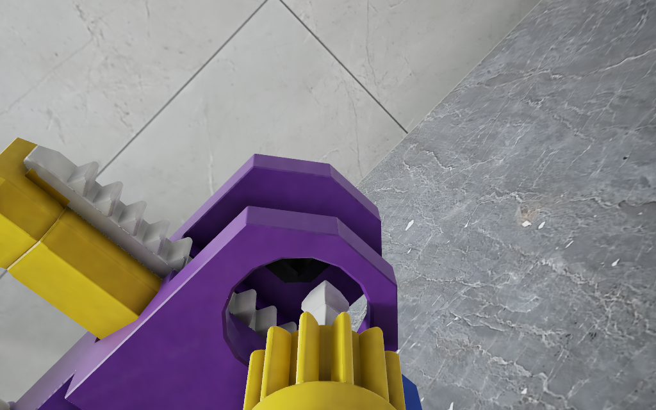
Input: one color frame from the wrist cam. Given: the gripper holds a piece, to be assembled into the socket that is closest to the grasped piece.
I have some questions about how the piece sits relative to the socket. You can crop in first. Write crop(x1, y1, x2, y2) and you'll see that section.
crop(200, 160, 450, 410)
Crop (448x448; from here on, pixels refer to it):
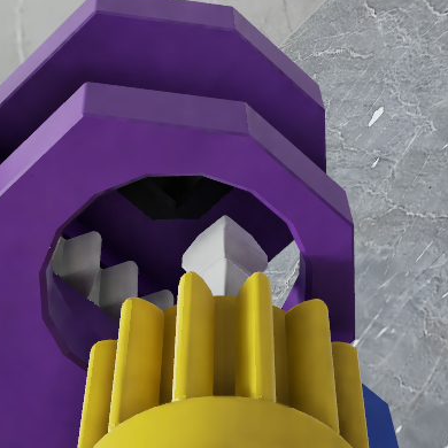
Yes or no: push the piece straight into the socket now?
No. Tilt the piece's tail end 3 deg right and 5 deg to the near side, pivoting on its leading end. Shift the piece 5.7 mm left and 1.7 mm to the far side. Then guide it straight in.
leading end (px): (225, 235)
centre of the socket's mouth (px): (174, 168)
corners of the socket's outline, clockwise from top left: (132, 168), (174, 130), (216, 167), (174, 204)
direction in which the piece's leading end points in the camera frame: [0.00, -0.51, 0.86]
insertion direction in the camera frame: [-0.05, -0.43, 0.90]
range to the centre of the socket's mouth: 17.0 cm
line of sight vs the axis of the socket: 29 deg
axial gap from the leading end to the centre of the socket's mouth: 19.6 mm
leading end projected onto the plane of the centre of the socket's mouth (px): (218, 153)
